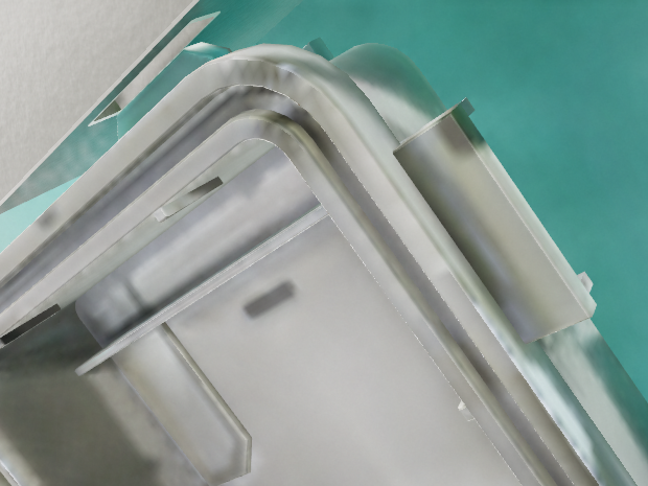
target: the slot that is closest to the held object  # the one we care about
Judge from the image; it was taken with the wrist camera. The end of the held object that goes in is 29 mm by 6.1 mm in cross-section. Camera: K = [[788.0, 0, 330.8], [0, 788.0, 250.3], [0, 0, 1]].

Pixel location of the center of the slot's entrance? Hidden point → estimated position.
(151, 71)
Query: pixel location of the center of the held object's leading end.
(157, 79)
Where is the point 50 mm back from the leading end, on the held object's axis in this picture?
(324, 310)
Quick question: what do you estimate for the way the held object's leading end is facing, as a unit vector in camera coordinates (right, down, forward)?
[-0.58, -0.81, -0.10]
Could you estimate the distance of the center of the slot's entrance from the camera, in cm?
14.6 cm
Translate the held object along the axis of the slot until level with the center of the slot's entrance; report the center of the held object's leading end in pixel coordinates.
(150, 69)
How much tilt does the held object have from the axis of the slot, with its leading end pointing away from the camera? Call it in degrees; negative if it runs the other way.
0
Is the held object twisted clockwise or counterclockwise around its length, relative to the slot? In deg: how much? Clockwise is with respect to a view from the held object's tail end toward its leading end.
0 deg
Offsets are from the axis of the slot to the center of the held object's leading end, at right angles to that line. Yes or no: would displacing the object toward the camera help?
No
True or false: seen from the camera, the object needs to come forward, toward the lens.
False
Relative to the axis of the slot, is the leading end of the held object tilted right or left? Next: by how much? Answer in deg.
0 deg
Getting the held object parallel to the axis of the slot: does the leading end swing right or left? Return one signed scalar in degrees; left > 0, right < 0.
0
